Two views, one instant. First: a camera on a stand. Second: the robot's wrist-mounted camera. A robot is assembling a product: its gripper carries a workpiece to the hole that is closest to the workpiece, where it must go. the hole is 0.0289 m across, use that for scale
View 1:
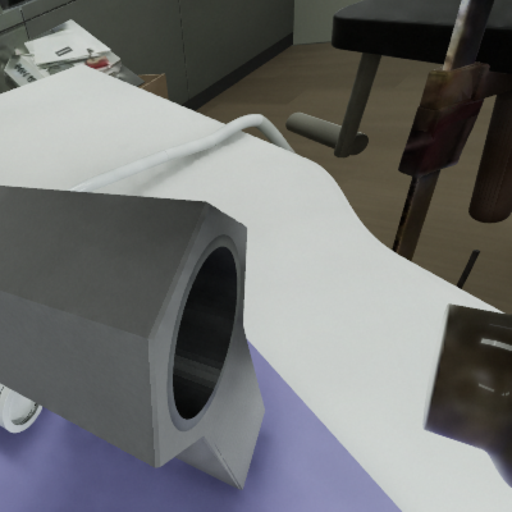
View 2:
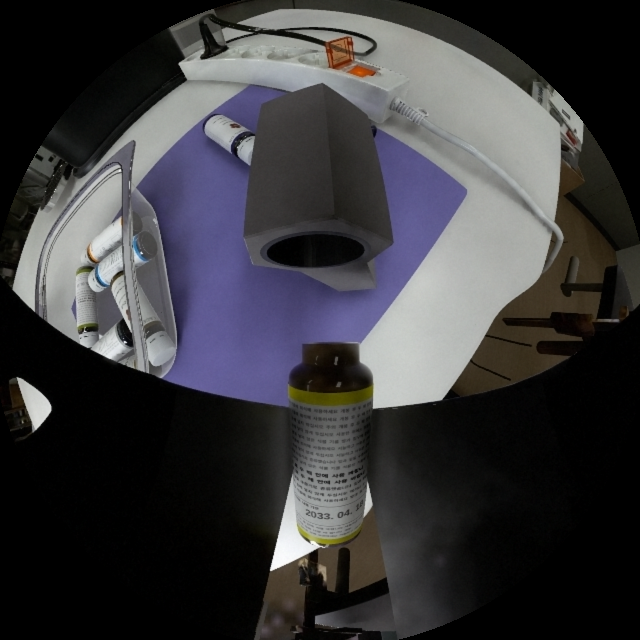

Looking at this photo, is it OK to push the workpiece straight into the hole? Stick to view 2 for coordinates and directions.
Not yet. Move the workpiece 3.2 mm left and 1.9 mm to the far side. Then guide it straight in.
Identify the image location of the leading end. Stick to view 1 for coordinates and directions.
(435, 365)
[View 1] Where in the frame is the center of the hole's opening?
(209, 332)
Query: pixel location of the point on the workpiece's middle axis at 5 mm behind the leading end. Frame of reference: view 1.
(496, 381)
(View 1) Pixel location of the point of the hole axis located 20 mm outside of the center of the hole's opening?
(365, 376)
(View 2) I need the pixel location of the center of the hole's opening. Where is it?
(315, 253)
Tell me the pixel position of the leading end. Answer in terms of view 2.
(330, 343)
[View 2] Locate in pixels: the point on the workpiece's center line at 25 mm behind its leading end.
(330, 427)
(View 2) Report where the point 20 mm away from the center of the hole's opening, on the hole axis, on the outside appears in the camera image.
(318, 321)
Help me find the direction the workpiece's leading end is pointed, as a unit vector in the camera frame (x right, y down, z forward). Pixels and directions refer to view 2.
[-0.01, -1.00, 0.05]
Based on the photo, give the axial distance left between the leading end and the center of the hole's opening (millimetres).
26.3
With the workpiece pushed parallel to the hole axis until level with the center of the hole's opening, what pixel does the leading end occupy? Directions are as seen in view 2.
(326, 251)
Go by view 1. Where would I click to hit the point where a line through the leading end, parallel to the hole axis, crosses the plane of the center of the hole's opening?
(215, 311)
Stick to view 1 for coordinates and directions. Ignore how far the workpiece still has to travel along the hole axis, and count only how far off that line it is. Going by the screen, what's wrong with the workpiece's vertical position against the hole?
It's high
